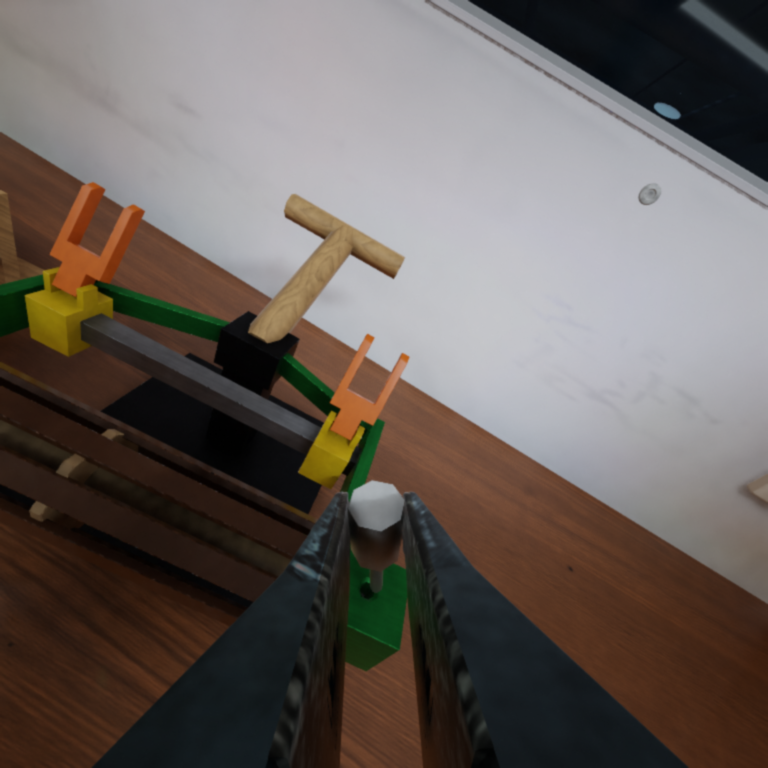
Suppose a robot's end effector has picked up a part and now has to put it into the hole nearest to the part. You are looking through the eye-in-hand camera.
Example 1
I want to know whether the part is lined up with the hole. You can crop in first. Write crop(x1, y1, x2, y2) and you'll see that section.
crop(330, 520, 440, 630)
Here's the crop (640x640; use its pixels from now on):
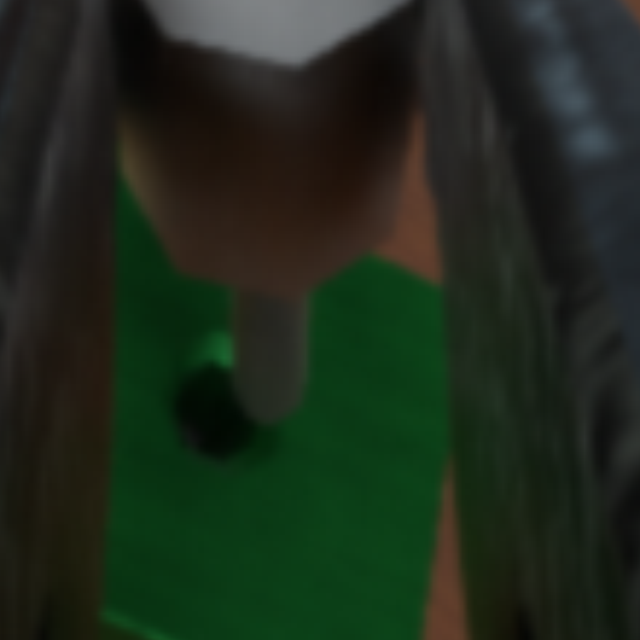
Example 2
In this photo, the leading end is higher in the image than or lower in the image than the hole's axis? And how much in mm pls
Lower, 2.1 mm
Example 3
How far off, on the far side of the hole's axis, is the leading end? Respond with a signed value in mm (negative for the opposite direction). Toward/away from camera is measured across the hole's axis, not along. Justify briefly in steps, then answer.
Leading end at (269, 410), hole at (224, 402)
Gap along the axis ≈ 6.6 mm
Pushed straight in, it lands at (225, 451)
Its miss has a component of 27.2 px nearer to the camera
Scale that way ≈ 14.57 px/mm
Offset = 27.2 / 14.57 = 1.9 mm
Final answer: -1.9
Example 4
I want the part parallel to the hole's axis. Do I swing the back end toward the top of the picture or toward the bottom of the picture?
Down
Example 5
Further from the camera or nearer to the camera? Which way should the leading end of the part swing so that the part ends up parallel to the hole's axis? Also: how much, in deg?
Nearer, 19°
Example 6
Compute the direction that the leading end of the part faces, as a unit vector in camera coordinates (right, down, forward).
[-0.01, 0.78, 0.62]
